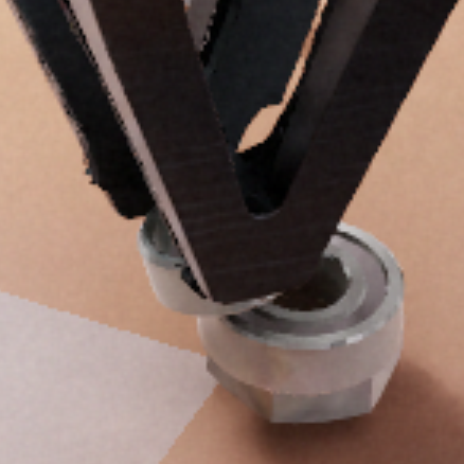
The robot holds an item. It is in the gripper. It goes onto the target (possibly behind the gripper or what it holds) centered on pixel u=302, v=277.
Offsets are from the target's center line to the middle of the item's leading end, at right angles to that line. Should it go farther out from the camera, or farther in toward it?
Farther out from the camera, 4 mm.

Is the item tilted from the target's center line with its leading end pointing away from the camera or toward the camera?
toward

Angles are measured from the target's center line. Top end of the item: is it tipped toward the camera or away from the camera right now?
away

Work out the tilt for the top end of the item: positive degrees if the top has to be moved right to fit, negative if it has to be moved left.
+18°

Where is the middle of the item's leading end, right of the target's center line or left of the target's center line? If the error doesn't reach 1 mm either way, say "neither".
left

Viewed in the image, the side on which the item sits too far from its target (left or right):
Left
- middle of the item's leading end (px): x=236, y=269
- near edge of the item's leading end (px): x=231, y=317
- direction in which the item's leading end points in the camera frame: [0.26, 0.81, 0.53]
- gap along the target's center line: 4 mm
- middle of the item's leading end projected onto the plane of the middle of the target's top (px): x=235, y=300
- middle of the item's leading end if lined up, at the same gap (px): x=303, y=246
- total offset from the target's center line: 8 mm
